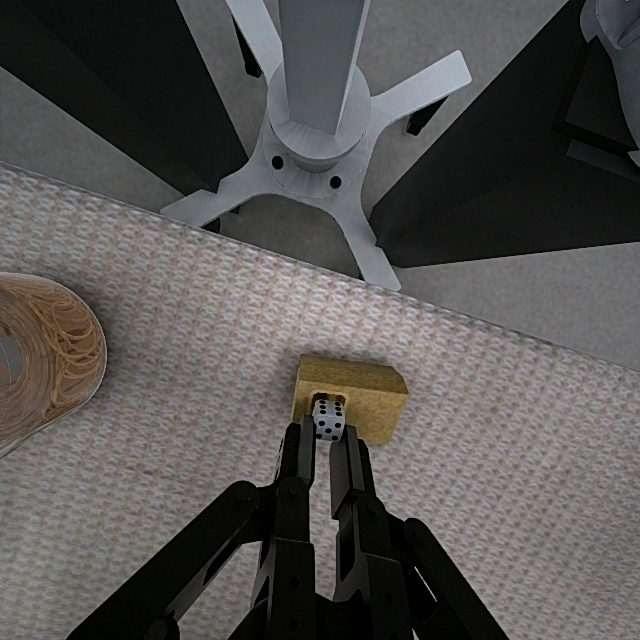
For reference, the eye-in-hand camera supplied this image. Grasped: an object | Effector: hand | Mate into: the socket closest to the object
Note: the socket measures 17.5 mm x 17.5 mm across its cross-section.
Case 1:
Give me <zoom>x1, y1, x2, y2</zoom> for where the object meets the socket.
<zoom>260, 380, 360, 480</zoom>
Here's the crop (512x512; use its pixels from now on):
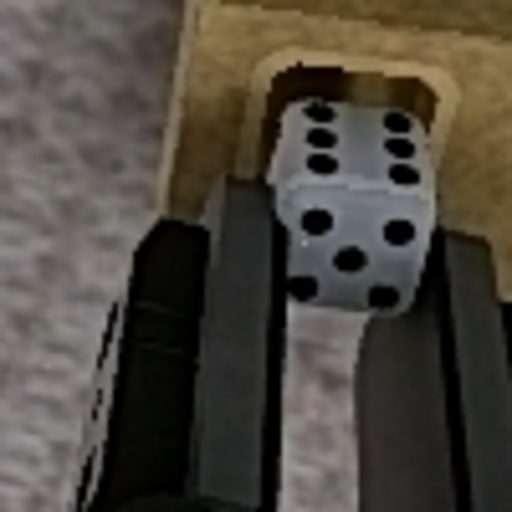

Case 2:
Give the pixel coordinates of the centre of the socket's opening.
[344, 132]

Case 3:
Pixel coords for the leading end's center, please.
[343, 155]

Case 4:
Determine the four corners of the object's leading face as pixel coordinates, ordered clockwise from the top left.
[285, 88], [426, 106], [399, 220], [261, 203]

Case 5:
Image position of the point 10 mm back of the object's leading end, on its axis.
[347, 222]

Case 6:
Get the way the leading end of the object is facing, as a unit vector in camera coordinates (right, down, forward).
[-0.02, -0.38, 0.93]

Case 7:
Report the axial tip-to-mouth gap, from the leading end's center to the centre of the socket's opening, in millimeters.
3.1 mm

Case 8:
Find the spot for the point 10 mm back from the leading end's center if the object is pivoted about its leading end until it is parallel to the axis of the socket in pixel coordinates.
[345, 232]

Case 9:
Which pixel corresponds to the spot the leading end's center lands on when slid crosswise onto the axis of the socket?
[345, 154]

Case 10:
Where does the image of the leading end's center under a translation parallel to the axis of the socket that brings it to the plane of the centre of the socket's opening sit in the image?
[342, 133]

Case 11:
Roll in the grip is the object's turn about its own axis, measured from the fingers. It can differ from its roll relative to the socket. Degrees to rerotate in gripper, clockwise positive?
+8.7°

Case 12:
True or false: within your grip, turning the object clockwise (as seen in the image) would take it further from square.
False

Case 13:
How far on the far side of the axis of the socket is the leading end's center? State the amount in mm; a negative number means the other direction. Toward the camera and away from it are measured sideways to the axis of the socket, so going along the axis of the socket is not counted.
0.1

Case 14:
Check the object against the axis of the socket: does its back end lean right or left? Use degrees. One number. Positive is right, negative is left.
1.3
